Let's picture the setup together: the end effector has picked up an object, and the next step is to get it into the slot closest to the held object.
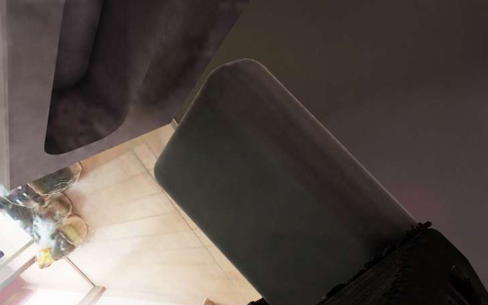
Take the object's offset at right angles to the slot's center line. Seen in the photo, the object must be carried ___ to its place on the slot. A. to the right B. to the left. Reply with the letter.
B
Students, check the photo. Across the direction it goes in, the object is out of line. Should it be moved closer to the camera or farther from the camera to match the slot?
Closer
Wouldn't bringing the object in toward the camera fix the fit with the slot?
Yes
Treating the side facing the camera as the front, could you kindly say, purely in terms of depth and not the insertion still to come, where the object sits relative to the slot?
Behind it
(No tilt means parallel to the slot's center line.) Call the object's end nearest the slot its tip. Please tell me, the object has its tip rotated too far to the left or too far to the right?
Too far to the left.
